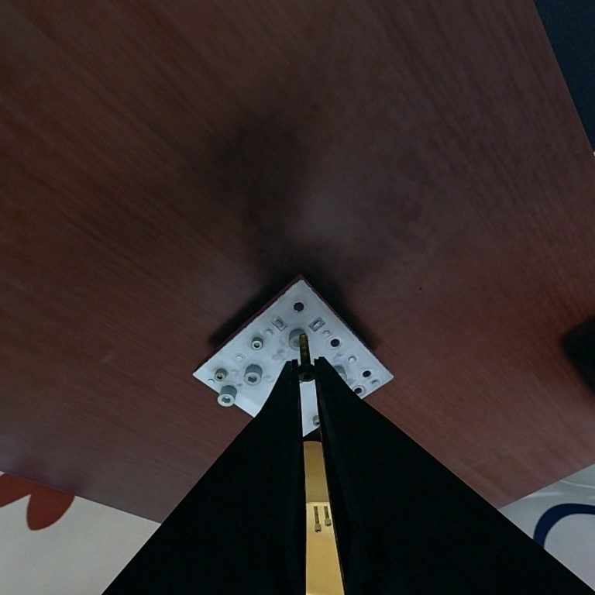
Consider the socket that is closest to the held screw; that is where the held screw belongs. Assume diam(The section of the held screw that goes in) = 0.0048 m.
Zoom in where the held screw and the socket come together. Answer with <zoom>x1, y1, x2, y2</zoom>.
<zoom>260, 270, 370, 380</zoom>
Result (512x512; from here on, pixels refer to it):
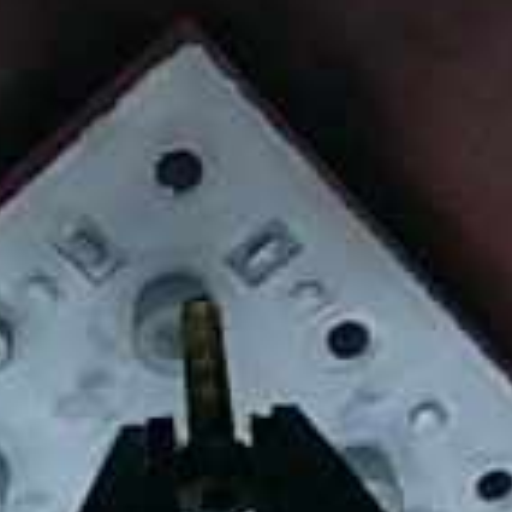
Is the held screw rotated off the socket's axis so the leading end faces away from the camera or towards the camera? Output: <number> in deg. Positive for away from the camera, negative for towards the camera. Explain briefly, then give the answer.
Leading end at [199, 307]
20 mm back along its center line: [213, 458]
If it were straight, that would be at [213, 422]
The difference has a component of 40.2 px away from the camera
At about 8.26 px/mm, that's 40.2 / 8.26 = 4.9 mm
Its back end leans asin(4.9 / 20) = 14° that way, so its leading end points towards the camera
Answer: -14
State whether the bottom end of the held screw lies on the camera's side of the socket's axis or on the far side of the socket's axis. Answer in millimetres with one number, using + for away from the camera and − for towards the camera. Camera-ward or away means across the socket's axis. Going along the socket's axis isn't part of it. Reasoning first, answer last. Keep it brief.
Leading end at [199, 307], socket at [179, 171]
Gap along the axis ≈ 29.9 mm
Pushed straight in, it lands at [184, 191]
Its miss has a component of 20.8 px away from the camera
Scale that way ≈ 6.35 px/mm
Offset = 20.8 / 6.35 = 3.3 mm
Answer: +3.3
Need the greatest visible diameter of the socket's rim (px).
46
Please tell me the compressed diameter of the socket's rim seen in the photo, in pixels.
42
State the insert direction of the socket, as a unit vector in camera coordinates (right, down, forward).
[-0.05, -0.38, 0.92]
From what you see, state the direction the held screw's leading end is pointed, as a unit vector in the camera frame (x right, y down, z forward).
[-0.05, -0.59, 0.80]
